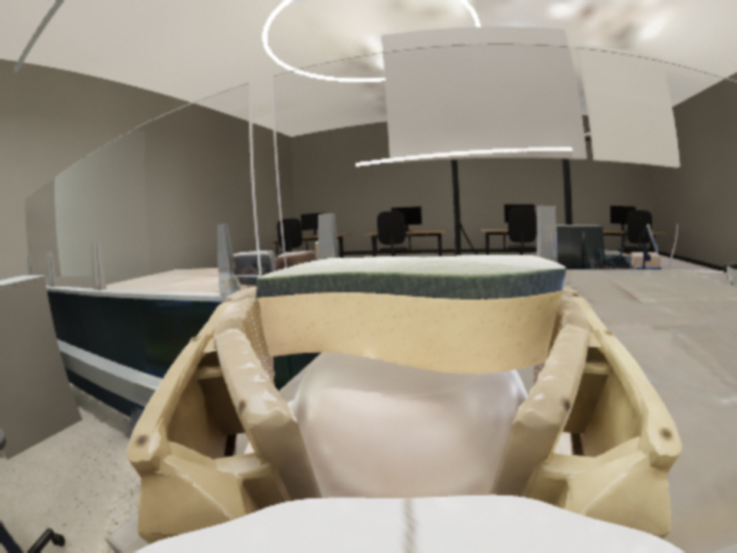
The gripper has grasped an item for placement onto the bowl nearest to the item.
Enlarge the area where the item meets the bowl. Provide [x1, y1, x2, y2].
[160, 113, 600, 553]
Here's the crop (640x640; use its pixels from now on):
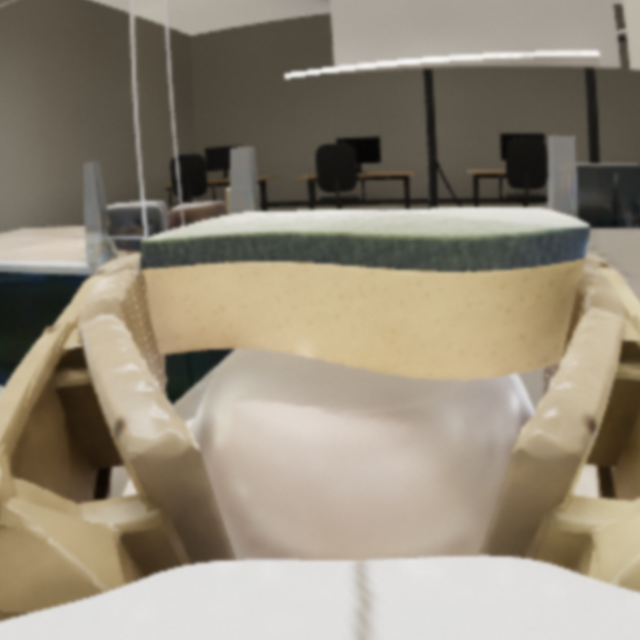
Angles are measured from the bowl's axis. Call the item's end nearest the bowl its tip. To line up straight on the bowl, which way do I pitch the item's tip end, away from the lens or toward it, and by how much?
Away from the lens, 3°
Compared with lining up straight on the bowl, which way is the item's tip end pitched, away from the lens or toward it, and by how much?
Toward the lens, 3°
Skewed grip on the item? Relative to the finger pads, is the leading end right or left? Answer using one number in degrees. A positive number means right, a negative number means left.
1
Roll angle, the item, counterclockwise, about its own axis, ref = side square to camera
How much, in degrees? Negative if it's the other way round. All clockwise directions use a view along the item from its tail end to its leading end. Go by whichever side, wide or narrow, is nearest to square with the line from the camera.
-15
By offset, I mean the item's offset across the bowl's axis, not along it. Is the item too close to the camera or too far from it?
Too far
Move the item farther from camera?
No
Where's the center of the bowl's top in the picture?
(363, 355)
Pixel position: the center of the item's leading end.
(361, 325)
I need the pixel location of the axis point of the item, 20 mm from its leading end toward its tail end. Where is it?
(358, 256)
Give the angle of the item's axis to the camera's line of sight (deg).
73
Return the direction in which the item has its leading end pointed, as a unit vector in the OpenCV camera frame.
[0.06, 0.99, 0.12]
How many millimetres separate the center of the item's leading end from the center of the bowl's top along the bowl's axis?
6 mm
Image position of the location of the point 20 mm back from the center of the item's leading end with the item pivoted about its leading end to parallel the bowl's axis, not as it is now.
(359, 256)
